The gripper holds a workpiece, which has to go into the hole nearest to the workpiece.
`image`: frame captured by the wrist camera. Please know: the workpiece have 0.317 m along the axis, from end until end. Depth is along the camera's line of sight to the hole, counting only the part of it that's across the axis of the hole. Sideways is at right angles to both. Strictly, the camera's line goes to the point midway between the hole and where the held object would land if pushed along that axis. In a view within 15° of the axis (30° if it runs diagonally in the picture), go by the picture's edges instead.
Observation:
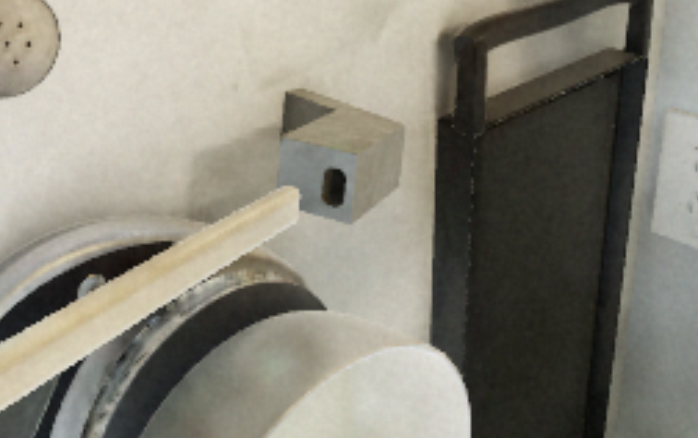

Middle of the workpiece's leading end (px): (293, 201)
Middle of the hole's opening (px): (333, 187)
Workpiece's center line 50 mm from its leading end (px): (208, 250)
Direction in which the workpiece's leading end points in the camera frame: [0.56, -0.18, 0.81]
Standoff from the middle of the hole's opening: 20.9 mm
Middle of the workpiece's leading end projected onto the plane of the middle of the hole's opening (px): (317, 186)
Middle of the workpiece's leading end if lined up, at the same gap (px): (310, 202)

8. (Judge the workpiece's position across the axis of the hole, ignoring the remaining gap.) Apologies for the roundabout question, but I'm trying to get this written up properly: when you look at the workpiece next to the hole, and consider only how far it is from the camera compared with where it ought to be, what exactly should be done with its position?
Move it closer to the camera

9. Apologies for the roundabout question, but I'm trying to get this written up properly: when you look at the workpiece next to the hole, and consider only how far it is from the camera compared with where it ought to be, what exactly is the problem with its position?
It's too far from the camera

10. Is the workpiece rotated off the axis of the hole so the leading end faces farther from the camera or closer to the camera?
Closer

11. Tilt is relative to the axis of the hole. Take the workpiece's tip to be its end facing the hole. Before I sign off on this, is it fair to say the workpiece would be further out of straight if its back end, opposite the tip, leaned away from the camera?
Yes
